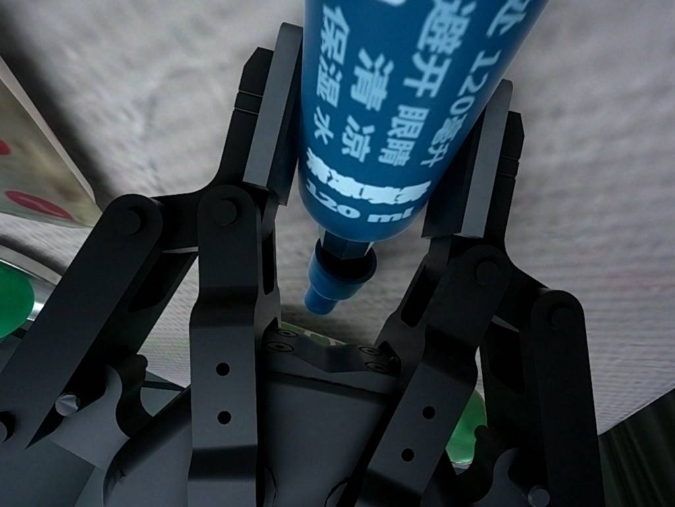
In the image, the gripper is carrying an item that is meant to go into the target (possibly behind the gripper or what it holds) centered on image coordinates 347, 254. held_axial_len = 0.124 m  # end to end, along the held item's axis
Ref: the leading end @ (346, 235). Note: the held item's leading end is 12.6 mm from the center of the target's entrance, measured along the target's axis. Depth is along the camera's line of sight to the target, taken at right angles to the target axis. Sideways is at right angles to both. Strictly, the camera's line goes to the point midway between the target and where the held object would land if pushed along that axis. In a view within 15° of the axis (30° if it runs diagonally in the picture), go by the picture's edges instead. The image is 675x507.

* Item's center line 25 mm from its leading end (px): (359, 191)
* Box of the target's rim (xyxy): [320, 232, 372, 279]
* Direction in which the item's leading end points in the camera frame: [-0.14, 0.50, 0.85]
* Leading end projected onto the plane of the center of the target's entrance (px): (336, 253)
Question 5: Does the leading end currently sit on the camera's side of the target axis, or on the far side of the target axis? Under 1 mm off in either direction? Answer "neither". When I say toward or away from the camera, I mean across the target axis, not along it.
Camera's side
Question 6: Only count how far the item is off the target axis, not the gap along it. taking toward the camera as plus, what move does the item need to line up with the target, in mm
-2.4 mm
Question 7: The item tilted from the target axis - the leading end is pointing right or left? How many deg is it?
6.6° right
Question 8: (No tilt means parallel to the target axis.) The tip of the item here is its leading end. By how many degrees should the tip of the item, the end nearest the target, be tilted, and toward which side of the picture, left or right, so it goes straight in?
6.6° to the left
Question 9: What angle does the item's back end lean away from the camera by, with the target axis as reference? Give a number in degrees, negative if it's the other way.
-8.8
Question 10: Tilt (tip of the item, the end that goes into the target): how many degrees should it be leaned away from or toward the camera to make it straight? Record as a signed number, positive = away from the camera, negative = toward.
-8.8°
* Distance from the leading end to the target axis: 4.9 mm
